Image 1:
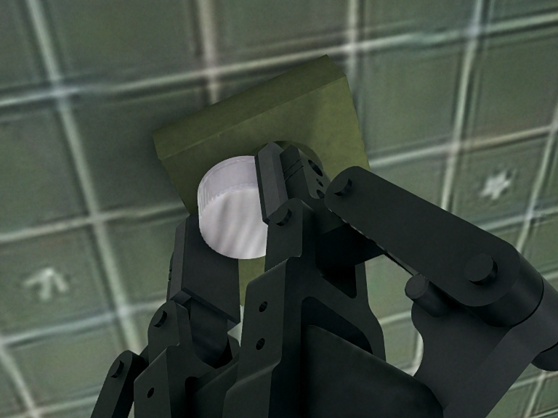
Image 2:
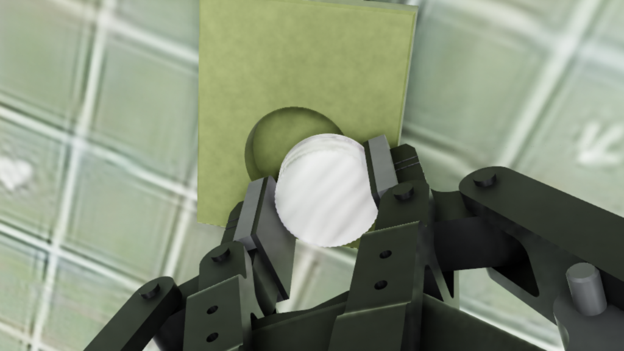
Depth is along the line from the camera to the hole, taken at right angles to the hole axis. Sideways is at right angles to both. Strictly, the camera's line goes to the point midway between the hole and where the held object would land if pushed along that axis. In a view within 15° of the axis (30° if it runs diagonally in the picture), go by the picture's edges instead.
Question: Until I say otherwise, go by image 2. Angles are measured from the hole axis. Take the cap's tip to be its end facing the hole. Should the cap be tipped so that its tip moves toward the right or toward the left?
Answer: Its tip should move toward the right.
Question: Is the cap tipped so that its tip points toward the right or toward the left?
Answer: Its tip points toward the left.
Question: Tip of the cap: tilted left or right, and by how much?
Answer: Left by 8°
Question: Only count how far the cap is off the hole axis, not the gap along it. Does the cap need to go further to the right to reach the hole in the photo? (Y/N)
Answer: N
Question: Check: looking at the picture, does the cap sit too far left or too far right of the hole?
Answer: Too far right
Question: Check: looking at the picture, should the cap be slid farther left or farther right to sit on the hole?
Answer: Farther left
